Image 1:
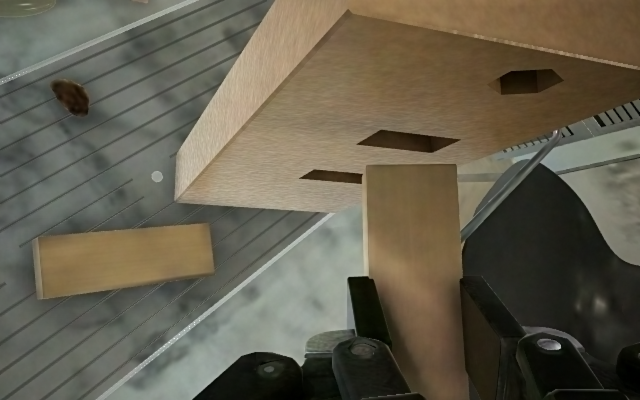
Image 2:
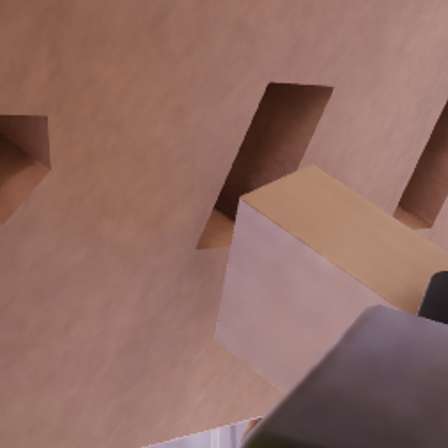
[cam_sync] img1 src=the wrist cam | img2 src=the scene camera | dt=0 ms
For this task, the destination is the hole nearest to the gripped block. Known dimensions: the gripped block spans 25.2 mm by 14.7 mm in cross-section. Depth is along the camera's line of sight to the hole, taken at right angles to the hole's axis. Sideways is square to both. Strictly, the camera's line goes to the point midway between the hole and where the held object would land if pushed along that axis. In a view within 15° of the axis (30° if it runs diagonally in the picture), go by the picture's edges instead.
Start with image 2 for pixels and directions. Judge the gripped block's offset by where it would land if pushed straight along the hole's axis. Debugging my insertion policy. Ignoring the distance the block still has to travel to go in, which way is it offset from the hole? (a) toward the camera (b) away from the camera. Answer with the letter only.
a

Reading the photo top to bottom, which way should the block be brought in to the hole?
Toward the top

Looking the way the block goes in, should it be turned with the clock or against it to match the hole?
With it
